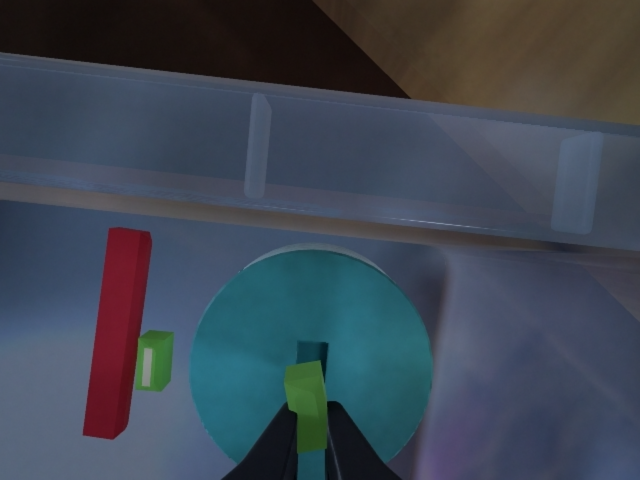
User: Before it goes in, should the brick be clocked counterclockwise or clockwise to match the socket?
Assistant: clockwise

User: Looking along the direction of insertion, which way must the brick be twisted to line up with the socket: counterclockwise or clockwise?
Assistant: clockwise

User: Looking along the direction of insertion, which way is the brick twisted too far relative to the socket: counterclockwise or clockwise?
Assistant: counterclockwise
